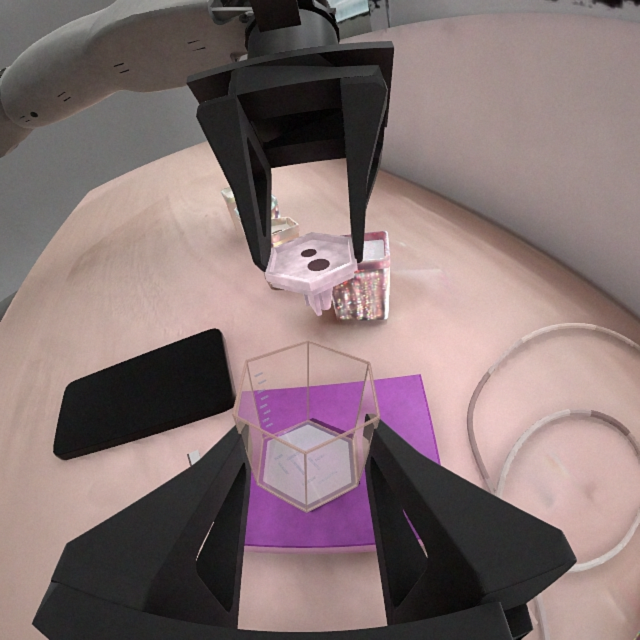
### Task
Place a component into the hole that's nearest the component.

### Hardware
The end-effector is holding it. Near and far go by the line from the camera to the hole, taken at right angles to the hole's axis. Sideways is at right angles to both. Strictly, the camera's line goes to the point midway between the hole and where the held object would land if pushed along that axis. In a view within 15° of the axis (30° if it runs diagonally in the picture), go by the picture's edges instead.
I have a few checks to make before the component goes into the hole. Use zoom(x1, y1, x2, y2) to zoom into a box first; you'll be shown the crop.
zoom(180, 330, 440, 590)
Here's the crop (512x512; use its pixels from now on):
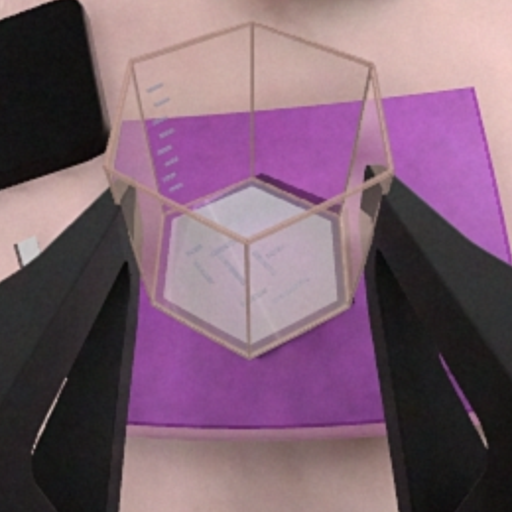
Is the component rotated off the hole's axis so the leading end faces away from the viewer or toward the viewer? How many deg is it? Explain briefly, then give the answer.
Leading end at (251, 262)
30 mm back along its center line: (250, 168)
If it were straight, that would be at (217, 193)
The difference has a component of 11.5 px away from the viewer
At about 5.09 px/mm, that's 11.5 / 5.09 = 2.3 mm
Its upper end leans asin(2.3 / 30) = 4° that way, so its leading end points toward the viewer
=> toward, 4 degrees
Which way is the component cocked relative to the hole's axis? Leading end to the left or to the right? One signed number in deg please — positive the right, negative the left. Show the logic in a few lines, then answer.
Leading end at (251, 262)
30 mm back along its center line: (250, 168)
If it were straight, that would be at (217, 193)
The difference has a component of 40.7 px to the right
At about 6.03 px/mm, that's 40.7 / 6.03 = 6.7 mm
Its upper end leans asin(6.7 / 30) = 13° that way, so its leading end points to the left
=> -13
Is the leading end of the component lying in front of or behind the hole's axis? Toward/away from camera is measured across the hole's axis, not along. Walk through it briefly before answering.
Leading end at (251, 262), hole at (260, 260)
Gap along the axis ≈ 11.9 mm
Pushed straight in, it lands at (261, 282)
Its miss has a component of 20.2 px toward the viewer
Scale that way ≈ 4.1 px/mm
Offset = 20.2 / 4.1 = 4.9 mm
=> in front
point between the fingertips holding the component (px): (249, 200)
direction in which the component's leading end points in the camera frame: [-0.02, 0.83, 0.55]
